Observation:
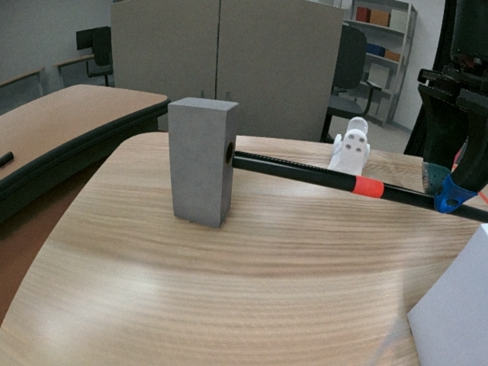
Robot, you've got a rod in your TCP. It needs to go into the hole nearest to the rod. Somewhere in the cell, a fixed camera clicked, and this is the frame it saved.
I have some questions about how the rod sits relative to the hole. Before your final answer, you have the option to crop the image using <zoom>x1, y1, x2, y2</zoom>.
<zoom>200, 100, 300, 200</zoom>
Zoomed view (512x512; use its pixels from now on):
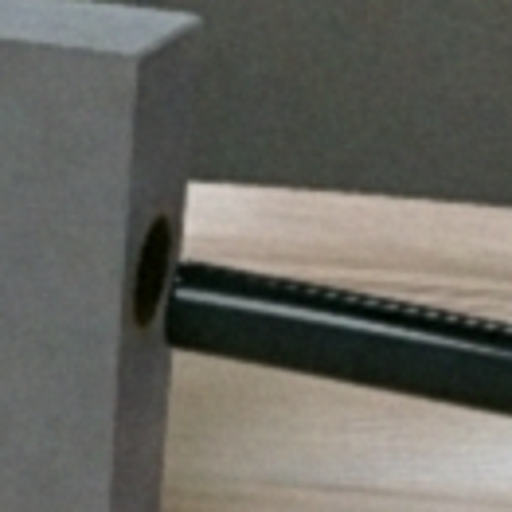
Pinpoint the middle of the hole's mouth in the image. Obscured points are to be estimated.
(152, 271)
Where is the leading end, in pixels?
(170, 302)
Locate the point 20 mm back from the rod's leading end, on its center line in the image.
(329, 333)
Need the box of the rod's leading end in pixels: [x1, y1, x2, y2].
[159, 257, 181, 346]
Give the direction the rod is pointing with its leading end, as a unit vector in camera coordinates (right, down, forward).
[-0.98, -0.20, 0.08]
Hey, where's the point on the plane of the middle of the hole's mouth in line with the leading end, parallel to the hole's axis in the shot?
(151, 298)
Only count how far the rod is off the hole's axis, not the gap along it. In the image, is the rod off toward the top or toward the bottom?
Bottom
